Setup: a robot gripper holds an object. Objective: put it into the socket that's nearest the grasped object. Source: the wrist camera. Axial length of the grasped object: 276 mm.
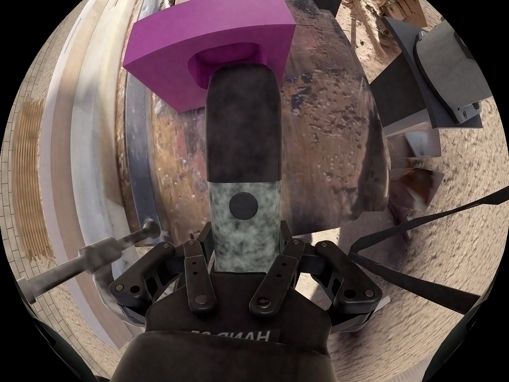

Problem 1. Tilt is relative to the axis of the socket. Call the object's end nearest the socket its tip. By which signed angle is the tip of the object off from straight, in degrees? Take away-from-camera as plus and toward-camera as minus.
-9°

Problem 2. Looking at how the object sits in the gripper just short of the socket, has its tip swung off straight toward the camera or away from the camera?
Its tip has swung 9° toward the camera.

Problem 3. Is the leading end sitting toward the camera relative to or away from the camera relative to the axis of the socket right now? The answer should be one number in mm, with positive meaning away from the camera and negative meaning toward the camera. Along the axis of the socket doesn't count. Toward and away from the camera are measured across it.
3.2

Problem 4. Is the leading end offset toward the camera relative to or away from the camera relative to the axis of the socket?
away

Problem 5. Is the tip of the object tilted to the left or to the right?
The tip is tilted to the right.

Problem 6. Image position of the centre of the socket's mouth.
(229, 69)

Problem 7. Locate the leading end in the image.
(243, 74)

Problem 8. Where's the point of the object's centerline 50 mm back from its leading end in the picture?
(244, 131)

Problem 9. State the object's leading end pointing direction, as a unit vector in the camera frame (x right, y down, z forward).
[-0.01, -0.98, -0.22]

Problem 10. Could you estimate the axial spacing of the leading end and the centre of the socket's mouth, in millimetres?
6.0 mm

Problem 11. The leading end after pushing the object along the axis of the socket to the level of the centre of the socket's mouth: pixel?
(242, 69)

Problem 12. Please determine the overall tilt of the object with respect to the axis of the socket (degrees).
13°
